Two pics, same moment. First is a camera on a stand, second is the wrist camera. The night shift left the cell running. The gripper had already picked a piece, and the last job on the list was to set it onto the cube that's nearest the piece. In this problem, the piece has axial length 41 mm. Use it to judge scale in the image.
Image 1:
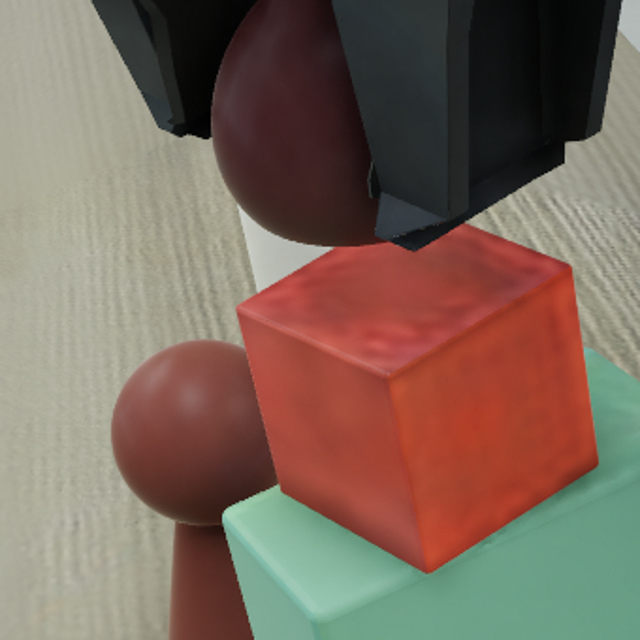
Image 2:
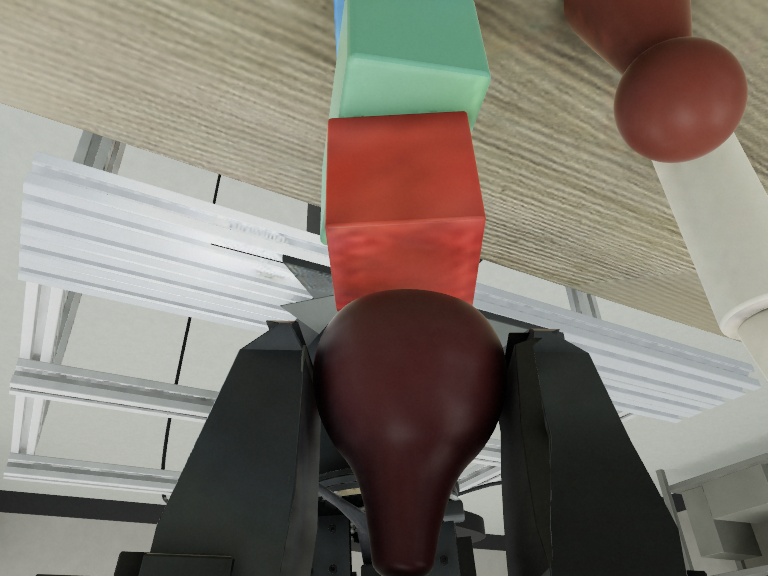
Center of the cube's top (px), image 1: (397, 281)
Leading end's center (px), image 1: (363, 183)
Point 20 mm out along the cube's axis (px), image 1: (370, 133)
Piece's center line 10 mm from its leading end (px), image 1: (355, 107)
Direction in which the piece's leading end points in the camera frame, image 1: [0.23, 0.78, 0.58]
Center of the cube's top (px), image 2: (406, 272)
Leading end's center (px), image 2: (410, 331)
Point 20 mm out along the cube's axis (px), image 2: (412, 363)
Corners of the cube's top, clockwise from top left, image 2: (323, 225), (492, 220), (472, 310), (335, 315)
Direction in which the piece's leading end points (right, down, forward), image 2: [0.06, -0.83, 0.55]
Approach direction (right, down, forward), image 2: [-0.04, -0.83, 0.56]
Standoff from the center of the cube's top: 14.5 mm
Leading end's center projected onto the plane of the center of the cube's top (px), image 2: (406, 265)
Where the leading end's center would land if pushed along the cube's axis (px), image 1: (383, 289)
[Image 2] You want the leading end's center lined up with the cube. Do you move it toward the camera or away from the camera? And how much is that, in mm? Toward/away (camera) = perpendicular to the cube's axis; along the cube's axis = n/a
Away, 2.2 mm
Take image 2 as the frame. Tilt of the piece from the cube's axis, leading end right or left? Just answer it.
Right
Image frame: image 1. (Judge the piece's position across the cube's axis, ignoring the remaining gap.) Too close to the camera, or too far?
Too close.
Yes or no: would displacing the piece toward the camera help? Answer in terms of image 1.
No
